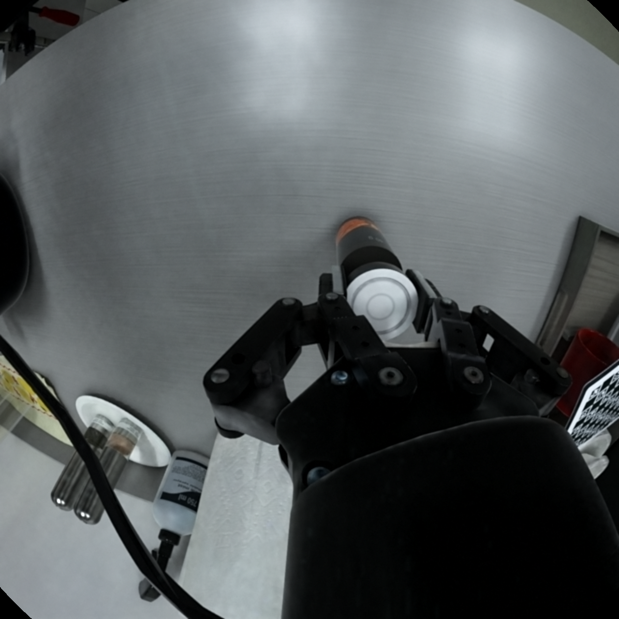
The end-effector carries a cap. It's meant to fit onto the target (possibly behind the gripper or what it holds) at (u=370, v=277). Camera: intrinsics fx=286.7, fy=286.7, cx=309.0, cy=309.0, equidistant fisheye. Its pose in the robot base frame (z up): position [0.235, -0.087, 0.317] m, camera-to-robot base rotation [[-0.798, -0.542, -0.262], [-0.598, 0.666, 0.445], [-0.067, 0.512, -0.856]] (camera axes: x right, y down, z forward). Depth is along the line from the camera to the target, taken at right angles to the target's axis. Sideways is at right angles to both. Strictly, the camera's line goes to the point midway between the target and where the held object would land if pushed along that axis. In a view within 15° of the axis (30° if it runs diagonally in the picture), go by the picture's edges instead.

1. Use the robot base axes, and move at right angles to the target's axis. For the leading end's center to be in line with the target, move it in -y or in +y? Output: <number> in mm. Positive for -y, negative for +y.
1.4
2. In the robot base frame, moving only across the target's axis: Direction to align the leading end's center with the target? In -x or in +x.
+x
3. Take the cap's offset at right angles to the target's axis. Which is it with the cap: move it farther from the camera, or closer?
Move it closer to the camera, 2.6 mm.
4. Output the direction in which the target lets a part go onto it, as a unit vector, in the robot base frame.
[0.00, 0.00, -1.00]
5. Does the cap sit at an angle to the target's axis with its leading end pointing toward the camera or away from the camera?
away
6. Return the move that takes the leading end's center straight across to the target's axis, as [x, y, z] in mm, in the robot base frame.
[2.2, -1.4, 0.0]
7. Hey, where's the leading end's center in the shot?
(376, 297)
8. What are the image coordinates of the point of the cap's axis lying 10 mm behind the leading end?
(379, 305)
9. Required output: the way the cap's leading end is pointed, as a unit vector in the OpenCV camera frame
[0.05, -0.42, 0.90]
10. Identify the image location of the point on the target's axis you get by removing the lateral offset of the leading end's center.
(375, 293)
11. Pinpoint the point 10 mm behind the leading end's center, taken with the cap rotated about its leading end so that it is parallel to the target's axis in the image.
(379, 306)
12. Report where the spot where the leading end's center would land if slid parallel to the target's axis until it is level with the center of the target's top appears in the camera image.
(371, 281)
